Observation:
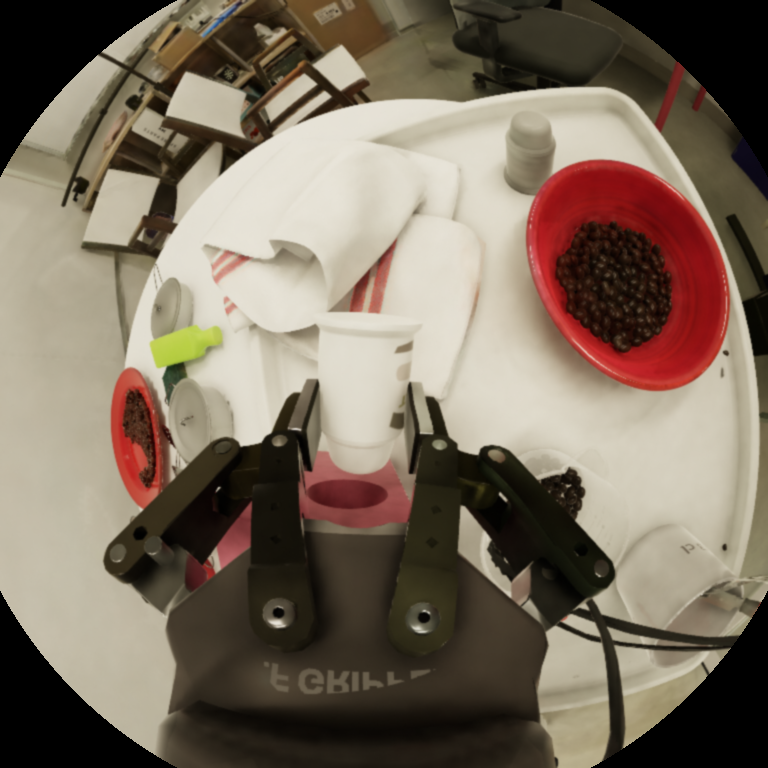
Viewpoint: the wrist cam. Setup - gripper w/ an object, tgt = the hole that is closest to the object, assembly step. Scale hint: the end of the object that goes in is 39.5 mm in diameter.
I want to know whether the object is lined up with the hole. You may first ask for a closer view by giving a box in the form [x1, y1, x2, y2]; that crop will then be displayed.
[220, 170, 570, 520]
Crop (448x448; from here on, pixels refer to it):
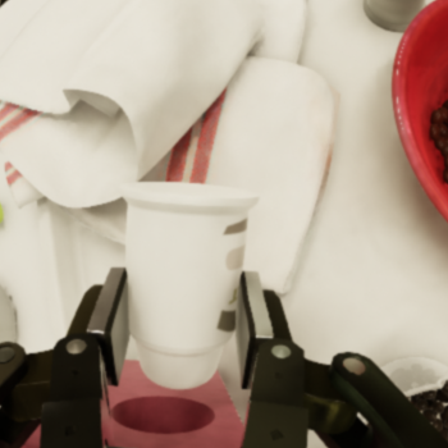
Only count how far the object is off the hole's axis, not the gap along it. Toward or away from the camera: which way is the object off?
Toward the camera
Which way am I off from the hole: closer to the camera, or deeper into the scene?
Closer to the camera.
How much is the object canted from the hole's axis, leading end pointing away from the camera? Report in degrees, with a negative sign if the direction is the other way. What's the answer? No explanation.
18
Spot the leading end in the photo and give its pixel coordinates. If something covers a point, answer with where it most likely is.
[178, 374]
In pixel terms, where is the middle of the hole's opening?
[162, 412]
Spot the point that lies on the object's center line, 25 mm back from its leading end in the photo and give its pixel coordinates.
[181, 316]
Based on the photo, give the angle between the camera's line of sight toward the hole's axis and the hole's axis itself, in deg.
69
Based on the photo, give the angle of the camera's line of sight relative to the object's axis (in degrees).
57
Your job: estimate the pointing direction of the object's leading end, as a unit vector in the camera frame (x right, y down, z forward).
[-0.08, 0.95, 0.31]
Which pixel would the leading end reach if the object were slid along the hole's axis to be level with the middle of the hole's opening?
[176, 416]
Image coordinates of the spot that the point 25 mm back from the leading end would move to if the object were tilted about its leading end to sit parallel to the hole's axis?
[180, 311]
